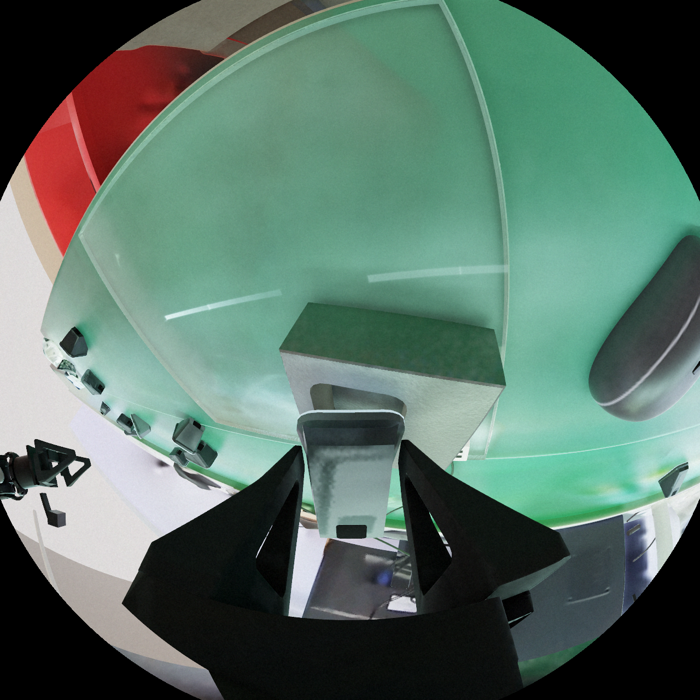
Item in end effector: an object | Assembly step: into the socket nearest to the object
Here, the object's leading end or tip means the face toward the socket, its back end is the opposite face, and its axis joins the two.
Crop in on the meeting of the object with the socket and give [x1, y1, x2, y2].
[210, 260, 480, 530]
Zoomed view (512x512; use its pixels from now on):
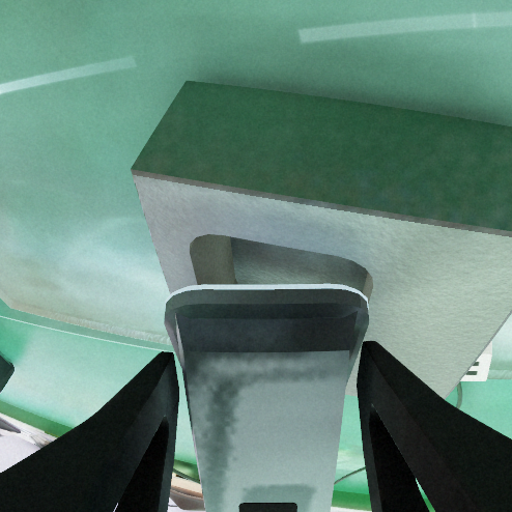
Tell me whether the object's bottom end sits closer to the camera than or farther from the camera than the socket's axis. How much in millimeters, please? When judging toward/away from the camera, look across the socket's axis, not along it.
Closer, 3.3 mm
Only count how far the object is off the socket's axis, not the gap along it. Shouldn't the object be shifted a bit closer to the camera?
No
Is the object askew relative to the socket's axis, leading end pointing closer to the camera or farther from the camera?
Farther
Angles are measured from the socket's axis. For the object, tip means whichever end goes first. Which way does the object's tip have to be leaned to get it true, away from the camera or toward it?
Toward
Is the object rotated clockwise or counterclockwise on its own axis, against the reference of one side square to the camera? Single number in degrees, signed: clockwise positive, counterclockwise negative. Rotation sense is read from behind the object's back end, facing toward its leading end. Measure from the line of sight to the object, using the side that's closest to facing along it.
0
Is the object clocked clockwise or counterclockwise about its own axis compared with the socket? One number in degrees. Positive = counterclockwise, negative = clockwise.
-1
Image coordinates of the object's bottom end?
[267, 352]
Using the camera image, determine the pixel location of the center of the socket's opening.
[279, 321]
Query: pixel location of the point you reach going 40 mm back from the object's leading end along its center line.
[267, 504]
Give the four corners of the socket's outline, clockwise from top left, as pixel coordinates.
[183, 227], [379, 263], [345, 382], [215, 355]
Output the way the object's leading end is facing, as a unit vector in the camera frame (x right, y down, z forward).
[0.00, -0.71, 0.71]
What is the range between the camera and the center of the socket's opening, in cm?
14.0 cm
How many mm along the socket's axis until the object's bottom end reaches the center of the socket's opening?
11.4 mm
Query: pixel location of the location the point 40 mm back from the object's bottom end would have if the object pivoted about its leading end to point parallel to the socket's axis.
[224, 498]
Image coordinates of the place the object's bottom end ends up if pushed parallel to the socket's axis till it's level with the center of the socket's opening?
[277, 315]
